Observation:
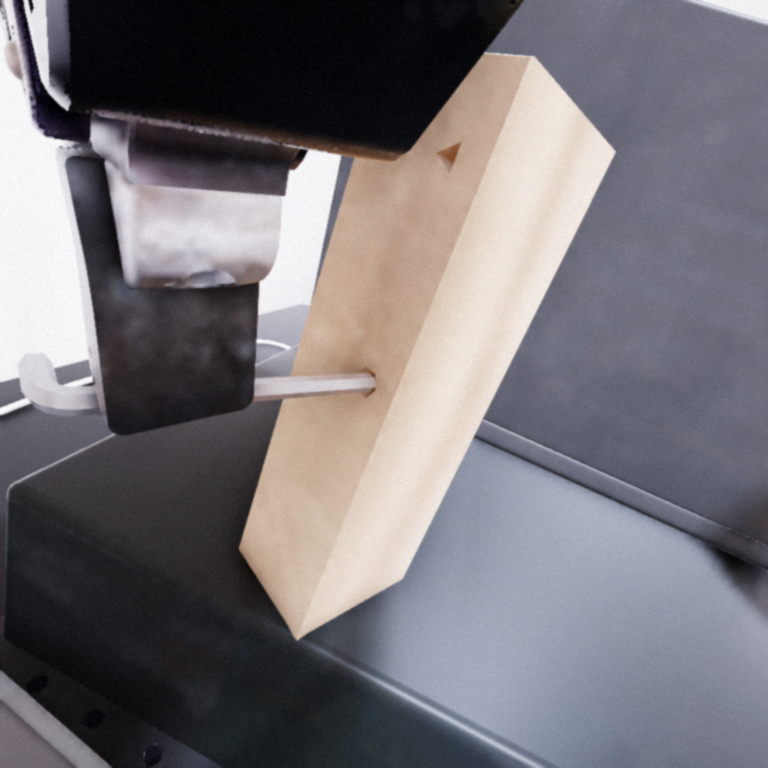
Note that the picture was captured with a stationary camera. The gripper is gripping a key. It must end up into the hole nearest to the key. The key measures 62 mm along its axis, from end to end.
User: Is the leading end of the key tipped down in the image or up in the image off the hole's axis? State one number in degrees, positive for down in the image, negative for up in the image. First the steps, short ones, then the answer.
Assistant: Leading end at (369, 382)
50 mm back along its center line: (123, 397)
If it were straight, that would be at (132, 396)
The difference has a component of 1.2 px down in the image
At about 6.54 px/mm, that's 1.2 / 6.54 = 0.2 mm
Its rear end leans asin(0.2 / 50) = 0° that way
Answer: 0
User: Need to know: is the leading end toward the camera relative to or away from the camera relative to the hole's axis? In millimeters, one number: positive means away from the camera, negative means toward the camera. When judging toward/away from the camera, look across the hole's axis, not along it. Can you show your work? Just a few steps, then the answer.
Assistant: Leading end at (369, 382), hole at (365, 382)
Gap along the axis ≈ 2.4 mm
Pushed straight in, it lands at (376, 382)
Its miss has a component of 11.0 px toward the camera
Scale that way ≈ 2.98 px/mm
Offset = 11.0 / 2.98 = 3.7 mm
Answer: -3.7
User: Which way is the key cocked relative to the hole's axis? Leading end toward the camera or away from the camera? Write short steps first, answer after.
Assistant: Leading end at (369, 382)
50 mm back along its center line: (123, 397)
If it were straight, that would be at (132, 396)
The difference has a component of 10.6 px away from the camera
At about 2.18 px/mm, that's 10.6 / 2.18 = 4.9 mm
Its rear end leans asin(4.9 / 50) = 6° that way, so its leading end points toward the camera
Answer: Toward
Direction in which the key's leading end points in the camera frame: [0.75, -0.05, 0.66]
